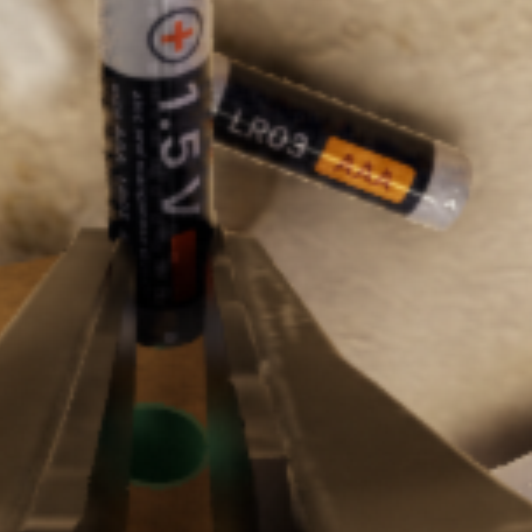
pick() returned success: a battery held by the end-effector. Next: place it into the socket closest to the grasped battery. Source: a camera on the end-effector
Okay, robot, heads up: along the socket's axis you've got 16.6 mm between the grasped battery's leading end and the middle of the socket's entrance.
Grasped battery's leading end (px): [164, 313]
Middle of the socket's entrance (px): [153, 444]
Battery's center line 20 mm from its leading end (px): [158, 157]
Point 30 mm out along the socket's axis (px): [177, 204]
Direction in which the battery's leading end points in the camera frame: [0.02, 0.87, 0.50]
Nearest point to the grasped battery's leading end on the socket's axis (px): [166, 316]
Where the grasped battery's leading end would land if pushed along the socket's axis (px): [151, 440]

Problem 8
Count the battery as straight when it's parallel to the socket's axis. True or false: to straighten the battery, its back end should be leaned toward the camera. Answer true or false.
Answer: false

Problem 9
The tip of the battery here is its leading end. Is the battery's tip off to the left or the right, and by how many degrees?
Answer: The right, 6°
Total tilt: 9°
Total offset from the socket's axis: 0.5 mm
